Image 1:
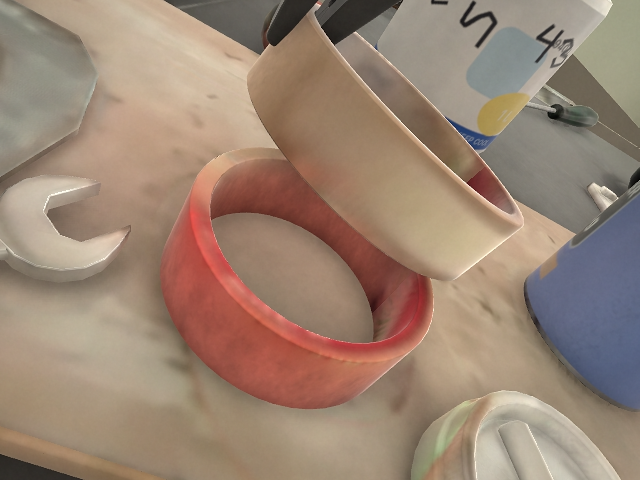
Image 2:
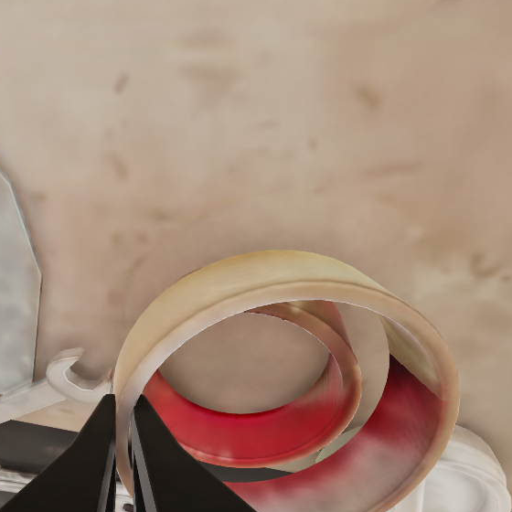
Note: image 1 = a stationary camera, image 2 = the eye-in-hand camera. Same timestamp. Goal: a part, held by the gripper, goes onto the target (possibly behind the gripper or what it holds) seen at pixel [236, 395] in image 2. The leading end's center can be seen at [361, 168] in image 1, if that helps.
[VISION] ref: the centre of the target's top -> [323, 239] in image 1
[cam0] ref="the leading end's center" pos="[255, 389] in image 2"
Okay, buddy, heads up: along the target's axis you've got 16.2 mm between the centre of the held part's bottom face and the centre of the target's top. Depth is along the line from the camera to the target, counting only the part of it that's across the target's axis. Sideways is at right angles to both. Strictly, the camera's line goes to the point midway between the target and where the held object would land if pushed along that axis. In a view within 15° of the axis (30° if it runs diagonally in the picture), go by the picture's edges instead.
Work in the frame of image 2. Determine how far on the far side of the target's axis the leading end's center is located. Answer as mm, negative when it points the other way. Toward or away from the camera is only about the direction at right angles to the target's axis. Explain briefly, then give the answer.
Image 2: leading end at [255, 389], target at [236, 395]
Image 1: leading end at [361, 168], target at [323, 239]
Let g be the gap along the axis, d the offset away from image 2's camera, and s the offset to the right in image 2
s ≈ 5.8 mm
In image 2 it looks -2.1 mm out along the axis: 0.67 g + 0.74 d - 0.02 s = -2.1
In image 1 it looks 23.6 mm out along the axis: 0.81 g - 0.51 d + 0.3 s = 23.6
Solving: g = 16.1 mm, d = -17.3 mm
=> -17.3

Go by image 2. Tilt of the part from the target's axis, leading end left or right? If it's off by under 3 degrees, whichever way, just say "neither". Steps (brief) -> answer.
Leading end at [255, 389]
20 mm back along its center line: [276, 433]
If it were straight, that would be at [258, 440]
The difference has a component of 18.6 px right
At about 4.1 px/mm, that's 18.6 / 4.1 = 4.5 mm
Its back end leans asin(4.5 / 20) = 13° that way, so its leading end points left
=> left

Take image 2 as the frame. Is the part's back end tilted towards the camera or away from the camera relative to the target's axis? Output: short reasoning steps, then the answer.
Leading end at [255, 389]
20 mm back along its center line: [276, 433]
If it were straight, that would be at [258, 440]
The difference has a component of 5.6 px towards the camera
At about 2.7 px/mm, that's 5.6 / 2.7 = 2.1 mm
Its back end leans asin(2.1 / 20) = 6° that way, so its leading end points away from the camera
=> towards

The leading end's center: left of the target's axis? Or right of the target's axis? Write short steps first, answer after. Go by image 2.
Leading end at [255, 389], target at [236, 395]
Gap along the axis ≈ 16.2 mm
Pushed straight on, it lands at [253, 356]
Its miss has a component of 18.0 px right
Scale that way ≈ 3.09 px/mm
Offset = 18.0 / 3.09 = 5.8 mm
=> right
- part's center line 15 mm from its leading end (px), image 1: [397, 131]
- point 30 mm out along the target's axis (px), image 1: [381, 162]
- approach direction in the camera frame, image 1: [-0.48, 0.64, 0.60]
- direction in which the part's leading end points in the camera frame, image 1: [-0.65, 0.63, 0.41]
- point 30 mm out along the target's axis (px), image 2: [236, 463]
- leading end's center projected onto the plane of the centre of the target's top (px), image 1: [334, 205]
